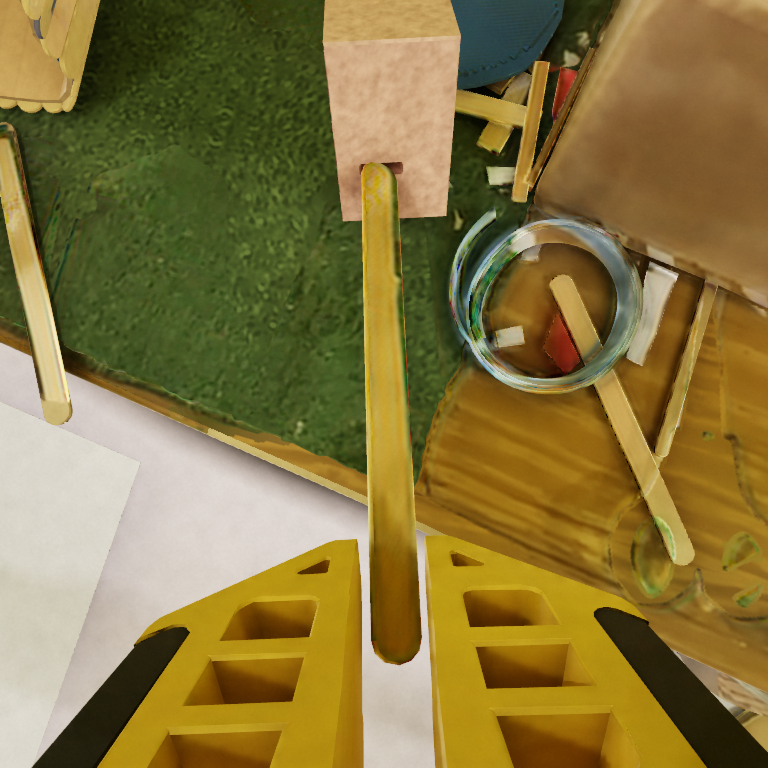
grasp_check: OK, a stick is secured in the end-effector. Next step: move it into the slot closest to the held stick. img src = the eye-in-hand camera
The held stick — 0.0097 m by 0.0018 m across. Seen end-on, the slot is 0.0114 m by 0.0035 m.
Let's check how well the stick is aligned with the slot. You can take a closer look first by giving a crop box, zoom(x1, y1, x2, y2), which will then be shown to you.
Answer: zoom(290, 140, 450, 300)
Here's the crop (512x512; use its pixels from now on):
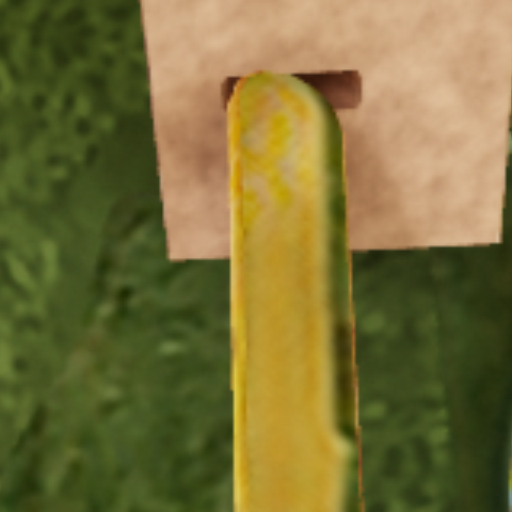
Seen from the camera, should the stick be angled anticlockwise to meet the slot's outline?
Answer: Yes
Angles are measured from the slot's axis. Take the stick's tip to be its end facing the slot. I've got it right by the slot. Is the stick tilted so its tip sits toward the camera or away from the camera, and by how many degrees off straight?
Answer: Tip toward the camera, 13.1°
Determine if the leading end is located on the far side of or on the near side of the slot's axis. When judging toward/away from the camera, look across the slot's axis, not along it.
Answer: Near side
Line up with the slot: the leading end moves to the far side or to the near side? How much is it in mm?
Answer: 1.5 mm to the far side
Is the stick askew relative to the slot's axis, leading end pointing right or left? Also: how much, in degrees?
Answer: 1.4° right
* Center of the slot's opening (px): (292, 93)
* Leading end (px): (285, 78)
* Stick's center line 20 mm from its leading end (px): (292, 281)
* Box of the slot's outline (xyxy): [221, 70, 362, 115]
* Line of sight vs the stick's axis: 45.2°
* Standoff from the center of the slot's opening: 0.3 mm
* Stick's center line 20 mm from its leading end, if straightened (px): (295, 235)
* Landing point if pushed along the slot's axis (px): (284, 76)
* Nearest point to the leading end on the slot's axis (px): (292, 95)
